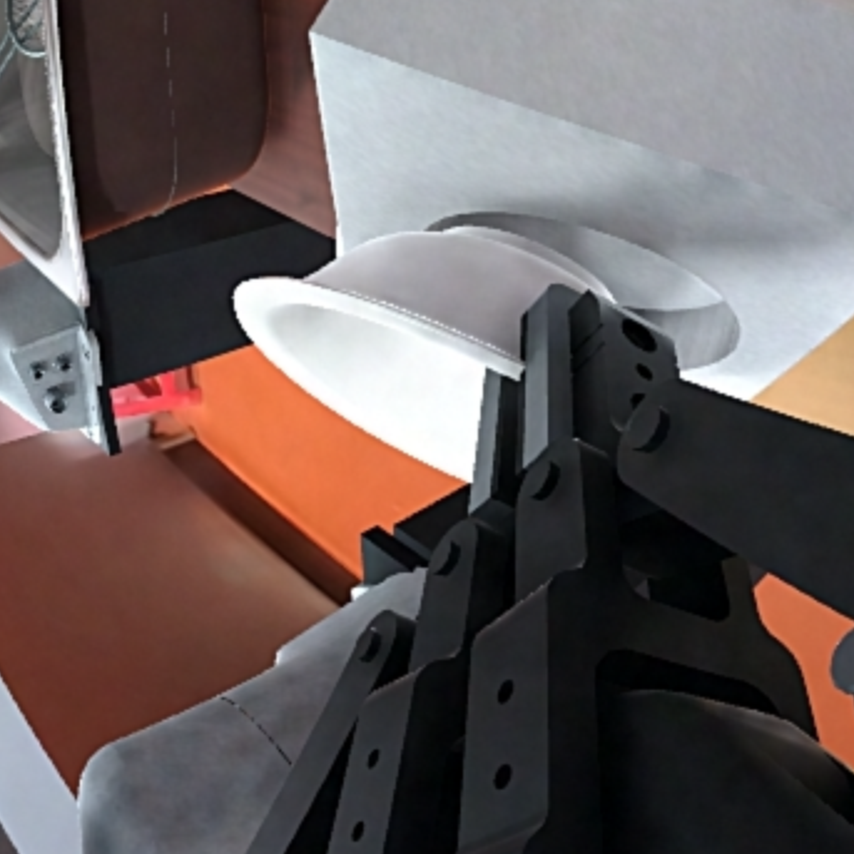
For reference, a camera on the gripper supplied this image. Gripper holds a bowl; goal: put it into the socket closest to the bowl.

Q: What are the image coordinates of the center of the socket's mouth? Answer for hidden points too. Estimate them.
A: (574, 302)
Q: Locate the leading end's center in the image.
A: (524, 283)
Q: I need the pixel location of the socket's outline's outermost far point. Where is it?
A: (552, 351)
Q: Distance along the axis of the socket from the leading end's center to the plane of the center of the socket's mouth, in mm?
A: 3.1 mm
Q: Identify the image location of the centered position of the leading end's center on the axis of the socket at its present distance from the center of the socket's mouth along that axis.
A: (570, 315)
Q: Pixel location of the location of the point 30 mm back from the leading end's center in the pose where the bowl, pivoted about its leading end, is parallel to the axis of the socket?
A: (472, 415)
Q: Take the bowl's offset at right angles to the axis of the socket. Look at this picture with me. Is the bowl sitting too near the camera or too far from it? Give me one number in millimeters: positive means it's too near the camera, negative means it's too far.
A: +8.4 mm
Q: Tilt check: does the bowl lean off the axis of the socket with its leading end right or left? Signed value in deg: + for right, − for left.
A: 4
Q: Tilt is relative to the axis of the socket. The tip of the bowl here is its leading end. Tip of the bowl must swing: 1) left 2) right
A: 1
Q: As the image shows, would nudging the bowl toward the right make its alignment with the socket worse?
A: No
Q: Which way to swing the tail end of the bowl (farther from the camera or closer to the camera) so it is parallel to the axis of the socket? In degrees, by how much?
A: Farther, 1°
